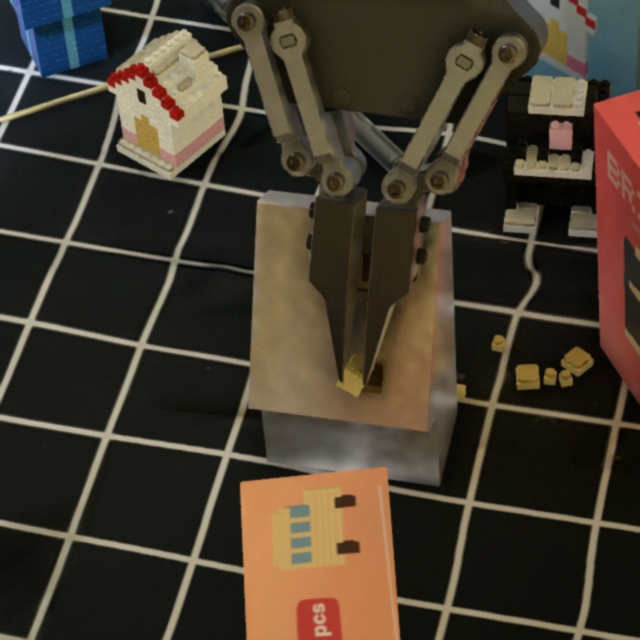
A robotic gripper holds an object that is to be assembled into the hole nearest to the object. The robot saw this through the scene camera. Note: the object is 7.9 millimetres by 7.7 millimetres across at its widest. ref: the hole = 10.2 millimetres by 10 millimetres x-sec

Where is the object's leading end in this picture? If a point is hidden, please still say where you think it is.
(360, 366)

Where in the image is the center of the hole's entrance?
(367, 377)

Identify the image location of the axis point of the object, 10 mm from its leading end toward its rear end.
(353, 379)

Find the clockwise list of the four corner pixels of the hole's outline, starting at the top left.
(352, 359), (383, 363), (381, 394), (350, 390)

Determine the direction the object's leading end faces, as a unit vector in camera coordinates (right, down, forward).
[0.24, -0.37, 0.90]

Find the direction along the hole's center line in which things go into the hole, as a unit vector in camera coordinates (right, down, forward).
[0.24, -0.29, 0.93]

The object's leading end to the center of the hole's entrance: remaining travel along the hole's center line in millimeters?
1.5 mm

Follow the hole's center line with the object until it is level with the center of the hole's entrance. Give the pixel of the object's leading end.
(361, 365)

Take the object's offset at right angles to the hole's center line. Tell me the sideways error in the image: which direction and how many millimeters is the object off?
Left, 1.8 mm

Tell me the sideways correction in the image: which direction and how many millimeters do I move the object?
Right, 1.8 mm

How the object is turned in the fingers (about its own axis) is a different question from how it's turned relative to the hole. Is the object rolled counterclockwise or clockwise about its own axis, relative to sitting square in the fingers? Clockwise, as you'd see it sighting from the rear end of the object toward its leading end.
clockwise

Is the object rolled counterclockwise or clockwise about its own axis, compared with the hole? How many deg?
clockwise, 24.2°

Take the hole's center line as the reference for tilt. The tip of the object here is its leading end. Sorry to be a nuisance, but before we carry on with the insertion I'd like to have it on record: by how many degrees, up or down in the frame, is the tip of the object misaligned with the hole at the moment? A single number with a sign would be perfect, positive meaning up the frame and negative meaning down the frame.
+5.1°

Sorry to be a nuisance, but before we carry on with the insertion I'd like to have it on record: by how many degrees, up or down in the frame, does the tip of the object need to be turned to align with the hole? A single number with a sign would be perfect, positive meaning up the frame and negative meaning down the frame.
-5.1°

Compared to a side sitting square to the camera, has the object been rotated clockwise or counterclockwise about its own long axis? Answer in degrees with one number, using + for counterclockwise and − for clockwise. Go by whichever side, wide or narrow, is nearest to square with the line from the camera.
1.4

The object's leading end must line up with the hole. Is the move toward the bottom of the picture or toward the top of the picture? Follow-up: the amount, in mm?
down, 3.7 mm

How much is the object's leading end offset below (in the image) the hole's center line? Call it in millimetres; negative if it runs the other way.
-3.7

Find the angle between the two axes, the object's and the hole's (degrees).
5.1°
